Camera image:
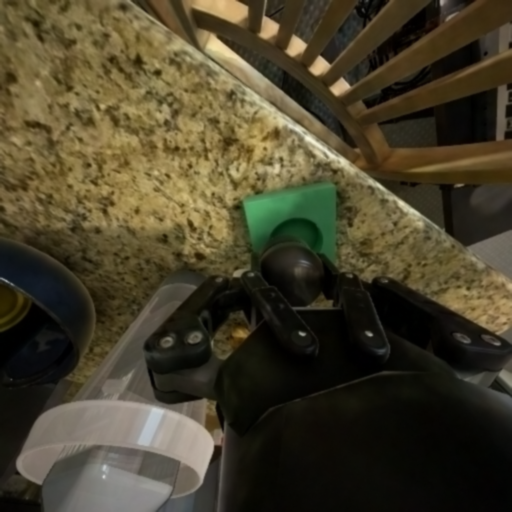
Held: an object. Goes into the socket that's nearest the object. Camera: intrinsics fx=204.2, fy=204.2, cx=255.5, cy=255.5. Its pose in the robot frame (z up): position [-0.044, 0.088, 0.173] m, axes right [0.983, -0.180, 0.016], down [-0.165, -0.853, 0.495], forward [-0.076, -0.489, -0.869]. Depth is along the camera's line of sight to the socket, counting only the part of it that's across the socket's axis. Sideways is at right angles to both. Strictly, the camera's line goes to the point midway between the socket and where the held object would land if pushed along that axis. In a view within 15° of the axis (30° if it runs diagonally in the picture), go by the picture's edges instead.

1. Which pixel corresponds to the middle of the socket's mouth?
(295, 244)

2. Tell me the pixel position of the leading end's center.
(284, 259)

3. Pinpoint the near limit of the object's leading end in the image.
(276, 236)

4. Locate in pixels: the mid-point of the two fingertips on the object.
(286, 262)

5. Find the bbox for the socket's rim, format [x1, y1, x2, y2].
[267, 217, 323, 267]

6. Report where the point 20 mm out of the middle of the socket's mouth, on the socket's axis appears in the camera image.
(299, 254)

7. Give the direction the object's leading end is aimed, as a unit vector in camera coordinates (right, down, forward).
[-0.03, -0.48, 0.88]

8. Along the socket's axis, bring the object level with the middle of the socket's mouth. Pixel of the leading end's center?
(281, 248)

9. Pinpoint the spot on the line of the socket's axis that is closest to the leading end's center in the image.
(299, 254)

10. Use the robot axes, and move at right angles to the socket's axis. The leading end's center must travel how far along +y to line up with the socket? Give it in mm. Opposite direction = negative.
1.7

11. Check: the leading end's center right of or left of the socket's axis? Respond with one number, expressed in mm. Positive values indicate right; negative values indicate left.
-13.8

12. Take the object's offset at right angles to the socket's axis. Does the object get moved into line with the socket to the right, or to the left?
right

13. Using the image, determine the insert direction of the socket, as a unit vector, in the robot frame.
[0.00, 0.00, -1.00]

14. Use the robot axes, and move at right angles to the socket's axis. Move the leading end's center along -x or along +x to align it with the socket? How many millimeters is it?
13.7 mm +x

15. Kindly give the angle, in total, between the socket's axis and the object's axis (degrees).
1
